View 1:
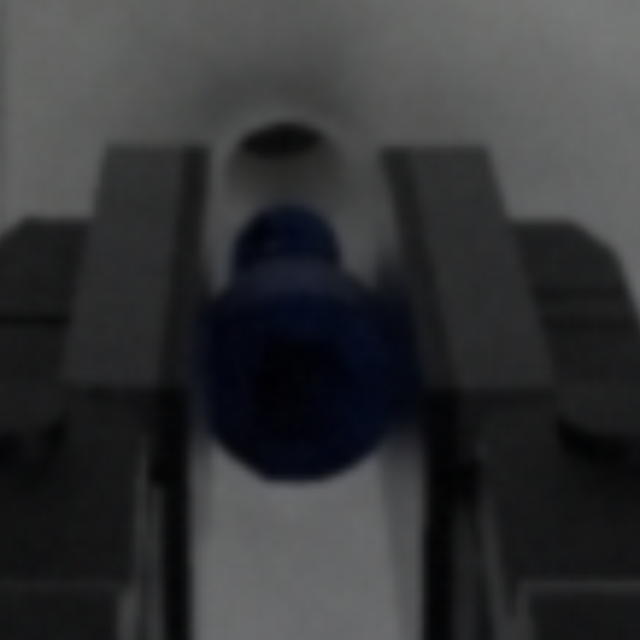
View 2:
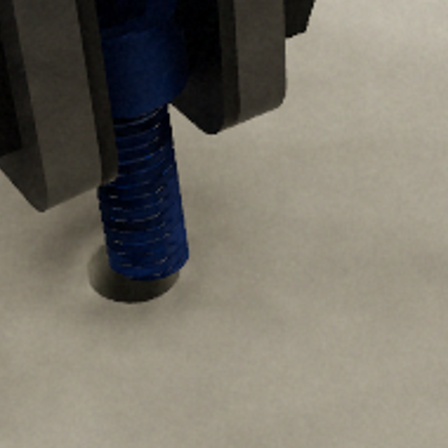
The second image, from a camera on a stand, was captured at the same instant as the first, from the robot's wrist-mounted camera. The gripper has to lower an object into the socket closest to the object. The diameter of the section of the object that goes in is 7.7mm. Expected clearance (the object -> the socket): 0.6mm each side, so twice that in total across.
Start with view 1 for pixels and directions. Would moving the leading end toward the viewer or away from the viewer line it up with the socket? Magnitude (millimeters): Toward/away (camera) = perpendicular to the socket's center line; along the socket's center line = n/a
toward, 3.6 mm
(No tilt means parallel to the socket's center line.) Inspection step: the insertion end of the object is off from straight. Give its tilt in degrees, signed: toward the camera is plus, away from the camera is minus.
-11.1°
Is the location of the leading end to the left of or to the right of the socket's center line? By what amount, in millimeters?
left, 0.5 mm
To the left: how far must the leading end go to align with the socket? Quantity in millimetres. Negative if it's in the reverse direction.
-0.5
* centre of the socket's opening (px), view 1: [285, 183]
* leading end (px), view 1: [285, 257]
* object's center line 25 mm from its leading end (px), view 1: [298, 381]
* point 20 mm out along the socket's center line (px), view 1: [300, 324]
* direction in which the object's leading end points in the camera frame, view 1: [0.01, -0.14, 0.99]
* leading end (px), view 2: [149, 258]
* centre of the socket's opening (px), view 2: [133, 267]
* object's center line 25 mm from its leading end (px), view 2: [112, 24]
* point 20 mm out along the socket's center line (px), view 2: [127, 108]
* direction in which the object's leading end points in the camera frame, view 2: [0.10, 0.91, 0.41]
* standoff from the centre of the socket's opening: 4.3 mm
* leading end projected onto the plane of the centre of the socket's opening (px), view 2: [150, 290]
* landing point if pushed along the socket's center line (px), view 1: [283, 228]
